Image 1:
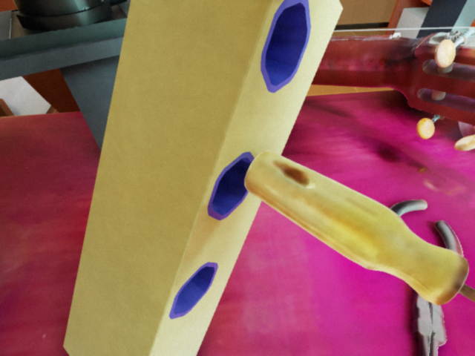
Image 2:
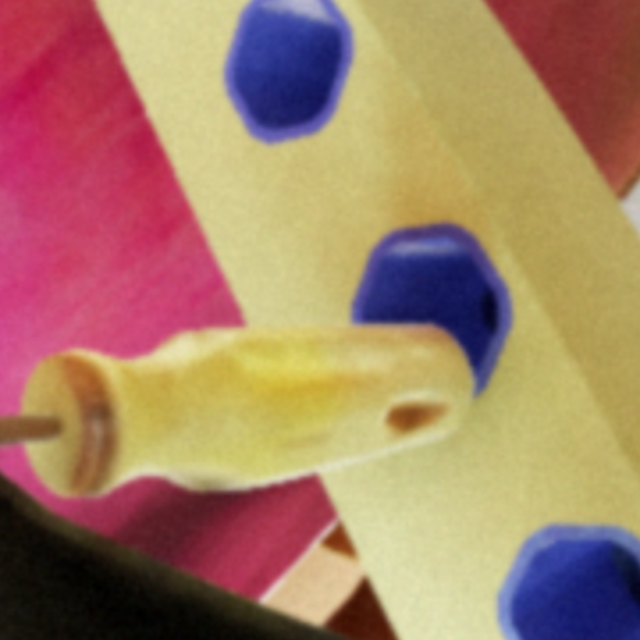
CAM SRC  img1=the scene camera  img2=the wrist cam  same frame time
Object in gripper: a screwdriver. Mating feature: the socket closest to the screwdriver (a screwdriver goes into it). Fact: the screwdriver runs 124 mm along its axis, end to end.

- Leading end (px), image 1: (256, 169)
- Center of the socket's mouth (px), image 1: (234, 187)
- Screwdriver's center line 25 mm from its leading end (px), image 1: (316, 204)
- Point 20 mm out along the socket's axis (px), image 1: (278, 213)
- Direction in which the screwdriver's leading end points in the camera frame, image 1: [-0.78, -0.48, 0.40]
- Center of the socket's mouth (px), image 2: (427, 315)
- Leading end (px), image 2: (429, 381)
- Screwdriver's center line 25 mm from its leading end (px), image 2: (320, 396)
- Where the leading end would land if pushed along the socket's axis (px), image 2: (447, 377)
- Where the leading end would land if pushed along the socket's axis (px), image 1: (246, 163)
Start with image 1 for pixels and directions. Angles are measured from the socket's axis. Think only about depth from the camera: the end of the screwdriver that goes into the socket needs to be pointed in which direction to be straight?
Away from the camera
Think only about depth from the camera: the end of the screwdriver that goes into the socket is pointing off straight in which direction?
Toward the camera
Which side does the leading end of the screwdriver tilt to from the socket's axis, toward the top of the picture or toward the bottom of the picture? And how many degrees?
1 degree up
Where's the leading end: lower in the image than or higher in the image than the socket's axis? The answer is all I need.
Higher
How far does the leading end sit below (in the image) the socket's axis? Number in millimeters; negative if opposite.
-10.0
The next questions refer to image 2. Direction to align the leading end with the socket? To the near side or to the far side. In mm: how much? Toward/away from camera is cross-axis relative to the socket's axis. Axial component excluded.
2.1 mm to the far side
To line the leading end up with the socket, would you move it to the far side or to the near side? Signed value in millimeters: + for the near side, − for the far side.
-2.1
